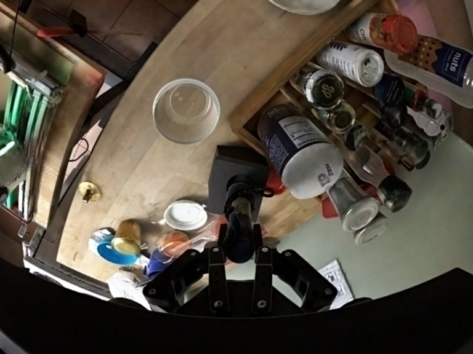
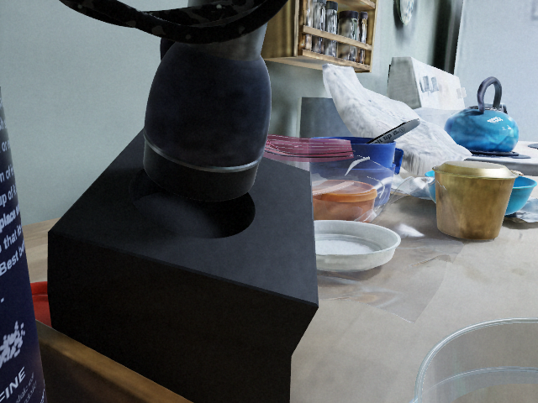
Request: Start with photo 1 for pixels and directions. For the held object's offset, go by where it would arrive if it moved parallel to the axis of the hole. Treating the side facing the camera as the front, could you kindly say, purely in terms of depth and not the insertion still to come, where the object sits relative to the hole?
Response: Behind it
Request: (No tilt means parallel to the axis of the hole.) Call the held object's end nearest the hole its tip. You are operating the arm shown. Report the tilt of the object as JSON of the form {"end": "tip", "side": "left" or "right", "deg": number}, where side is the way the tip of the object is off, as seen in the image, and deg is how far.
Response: {"end": "tip", "side": "left", "deg": 4}
